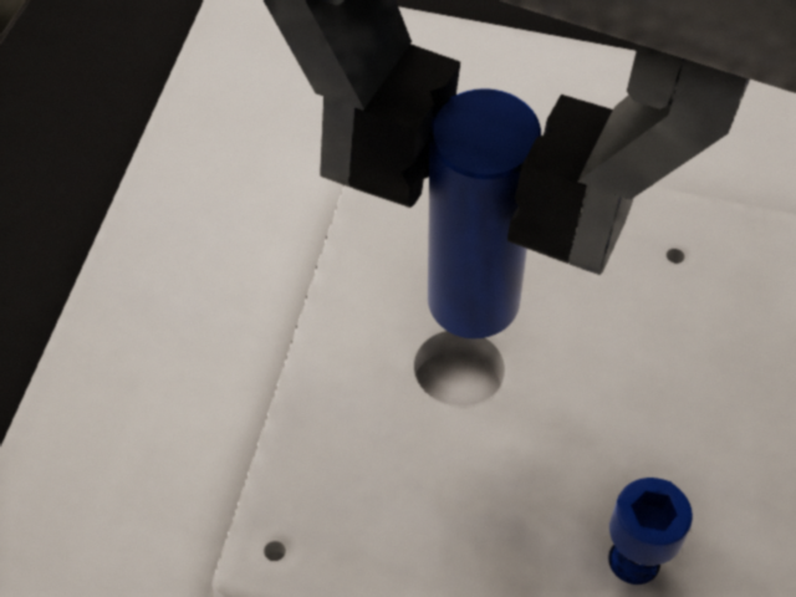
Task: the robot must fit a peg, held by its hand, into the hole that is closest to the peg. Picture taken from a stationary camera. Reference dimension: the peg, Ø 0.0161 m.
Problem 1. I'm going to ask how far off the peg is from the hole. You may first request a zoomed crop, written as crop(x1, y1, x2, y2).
crop(190, 30, 680, 520)
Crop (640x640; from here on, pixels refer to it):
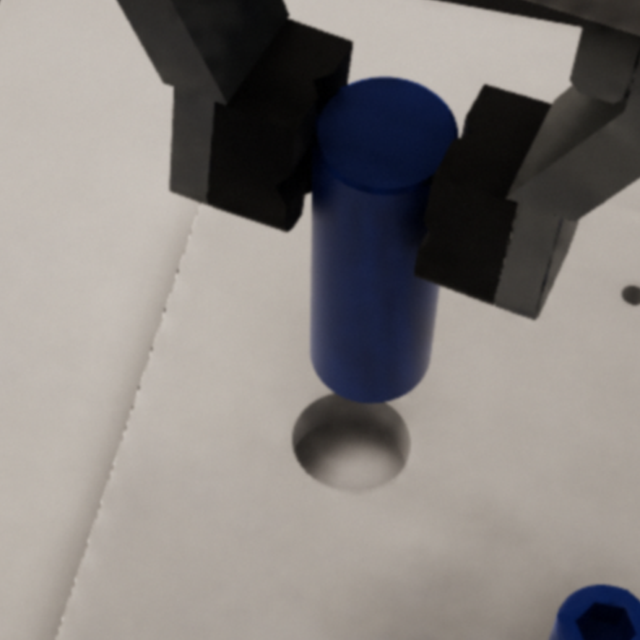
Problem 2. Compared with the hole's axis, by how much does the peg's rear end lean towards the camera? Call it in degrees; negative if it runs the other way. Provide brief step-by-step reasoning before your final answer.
If it were straight, the peg would be seen about 36° from end-on
It's seen about 30° from end-on
Its rear end leans 36 - 30 = 6° closer to the camera, so its lower end points farther from the camera
Final answer: 6
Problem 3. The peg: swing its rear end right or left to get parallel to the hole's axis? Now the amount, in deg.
2° right
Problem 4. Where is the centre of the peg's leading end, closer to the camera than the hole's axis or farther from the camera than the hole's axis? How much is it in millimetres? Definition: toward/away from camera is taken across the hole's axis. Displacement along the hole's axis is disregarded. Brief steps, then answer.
Lower end at [370, 351], hole at [351, 440]
Gap along the axis ≈ 27.3 mm
Pushed straight in, it lands at [355, 462]
Its miss has a component of 21.4 px closer to the camera
Scale that way ≈ 5.75 px/mm
Offset = 21.4 / 5.75 = 3.7 mm
Final answer: 3.7 mm closer
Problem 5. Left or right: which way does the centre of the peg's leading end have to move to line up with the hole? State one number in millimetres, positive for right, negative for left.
-0.9
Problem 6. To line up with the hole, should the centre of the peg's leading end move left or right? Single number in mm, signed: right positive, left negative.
-0.9
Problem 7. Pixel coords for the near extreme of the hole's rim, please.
[345, 490]
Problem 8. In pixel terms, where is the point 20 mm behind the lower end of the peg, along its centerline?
[375, 271]
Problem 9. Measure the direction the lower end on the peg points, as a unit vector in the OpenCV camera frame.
[0.01, 0.49, 0.87]
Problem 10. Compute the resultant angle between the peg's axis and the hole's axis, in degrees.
7
